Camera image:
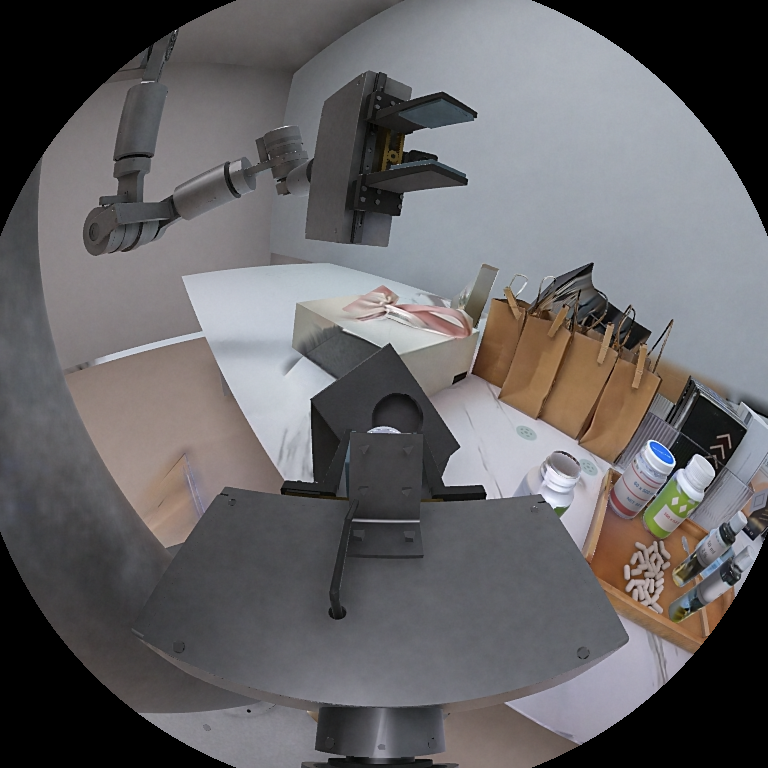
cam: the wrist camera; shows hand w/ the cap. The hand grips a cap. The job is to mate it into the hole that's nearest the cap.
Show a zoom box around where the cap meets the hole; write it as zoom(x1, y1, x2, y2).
zoom(270, 360, 480, 570)
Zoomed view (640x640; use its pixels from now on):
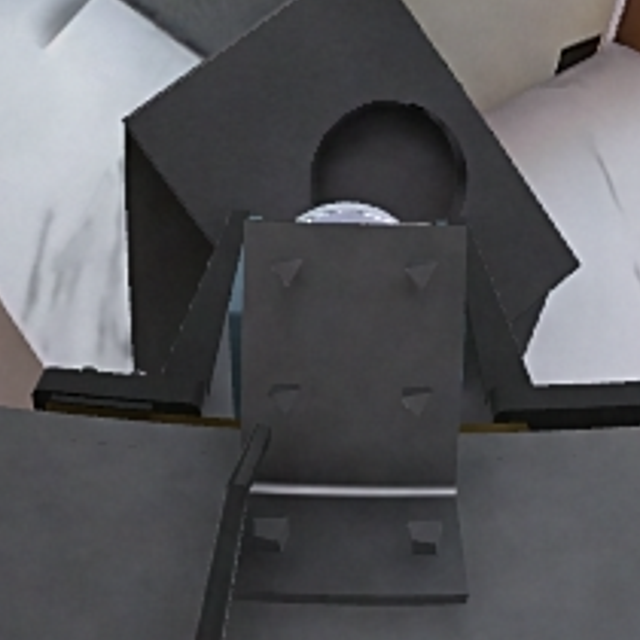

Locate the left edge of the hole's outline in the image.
(309, 183)

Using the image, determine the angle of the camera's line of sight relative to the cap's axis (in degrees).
14

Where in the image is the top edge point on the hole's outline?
(390, 100)

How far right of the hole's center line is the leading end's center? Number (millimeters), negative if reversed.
-13

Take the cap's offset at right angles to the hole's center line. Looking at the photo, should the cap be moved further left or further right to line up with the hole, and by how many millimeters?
Further right, 13 mm

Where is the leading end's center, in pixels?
(345, 280)

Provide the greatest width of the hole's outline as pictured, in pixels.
163

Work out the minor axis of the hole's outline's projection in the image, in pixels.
156

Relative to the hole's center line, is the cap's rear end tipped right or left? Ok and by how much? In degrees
11 degrees left

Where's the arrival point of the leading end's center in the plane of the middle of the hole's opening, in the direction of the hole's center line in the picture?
(340, 274)

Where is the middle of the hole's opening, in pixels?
(390, 181)

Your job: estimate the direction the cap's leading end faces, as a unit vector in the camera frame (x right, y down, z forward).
[-0.01, 0.00, 1.00]

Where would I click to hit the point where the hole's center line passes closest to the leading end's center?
(398, 184)

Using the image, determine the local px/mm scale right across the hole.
3.9

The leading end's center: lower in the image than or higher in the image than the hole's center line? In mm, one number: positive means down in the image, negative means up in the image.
23

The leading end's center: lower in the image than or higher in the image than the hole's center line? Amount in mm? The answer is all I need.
23 mm lower
